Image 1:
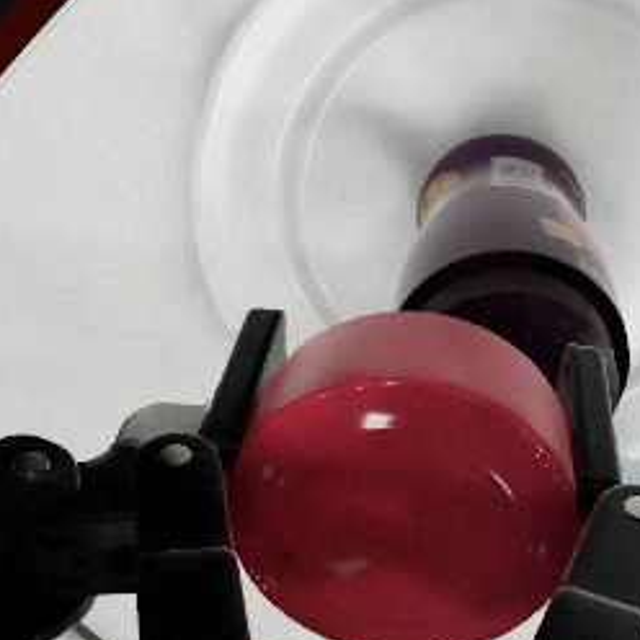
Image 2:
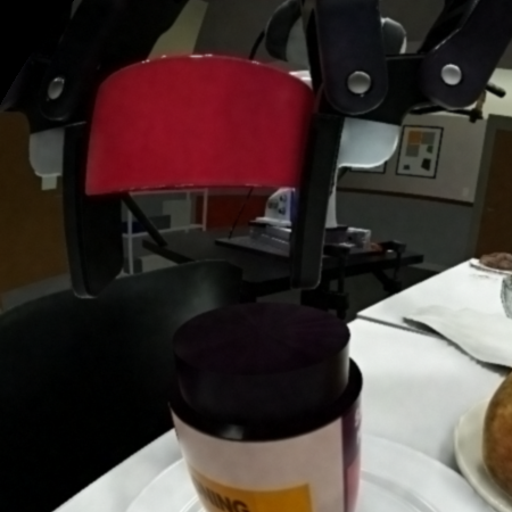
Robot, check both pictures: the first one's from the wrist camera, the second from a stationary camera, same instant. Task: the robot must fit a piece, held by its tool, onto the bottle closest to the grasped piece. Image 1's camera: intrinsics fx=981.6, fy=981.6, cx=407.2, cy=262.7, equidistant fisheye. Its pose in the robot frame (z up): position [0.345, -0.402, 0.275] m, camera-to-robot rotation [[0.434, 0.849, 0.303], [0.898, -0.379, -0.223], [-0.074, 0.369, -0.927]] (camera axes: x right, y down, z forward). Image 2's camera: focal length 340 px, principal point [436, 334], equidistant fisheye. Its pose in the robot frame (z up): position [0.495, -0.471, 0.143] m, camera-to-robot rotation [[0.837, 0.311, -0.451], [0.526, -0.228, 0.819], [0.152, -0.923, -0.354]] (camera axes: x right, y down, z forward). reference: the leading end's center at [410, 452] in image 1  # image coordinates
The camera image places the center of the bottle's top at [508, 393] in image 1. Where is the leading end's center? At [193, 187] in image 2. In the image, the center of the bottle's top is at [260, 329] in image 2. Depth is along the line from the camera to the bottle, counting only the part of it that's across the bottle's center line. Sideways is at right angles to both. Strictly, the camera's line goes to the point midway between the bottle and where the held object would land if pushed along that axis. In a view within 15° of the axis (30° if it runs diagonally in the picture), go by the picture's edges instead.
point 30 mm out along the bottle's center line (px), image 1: [511, 483]
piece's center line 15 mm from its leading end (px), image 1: [403, 508]
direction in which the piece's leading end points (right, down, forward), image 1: [0.07, -0.37, 0.92]
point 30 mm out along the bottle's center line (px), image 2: [264, 194]
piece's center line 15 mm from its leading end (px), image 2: [201, 120]
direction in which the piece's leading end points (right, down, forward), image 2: [-0.16, 0.92, 0.36]
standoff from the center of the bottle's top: 0.0316 m
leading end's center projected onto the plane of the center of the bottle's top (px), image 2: [195, 324]
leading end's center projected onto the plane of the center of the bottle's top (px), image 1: [422, 360]
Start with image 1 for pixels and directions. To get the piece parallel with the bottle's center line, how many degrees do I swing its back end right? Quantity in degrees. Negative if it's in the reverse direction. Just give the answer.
0
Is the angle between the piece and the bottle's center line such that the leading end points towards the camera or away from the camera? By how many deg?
0 deg
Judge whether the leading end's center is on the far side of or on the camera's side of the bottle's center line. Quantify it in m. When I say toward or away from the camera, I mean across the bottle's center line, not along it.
0.0062 m to the camera's side
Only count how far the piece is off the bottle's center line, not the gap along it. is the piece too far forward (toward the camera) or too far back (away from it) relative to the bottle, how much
too far forward, 6.2 mm
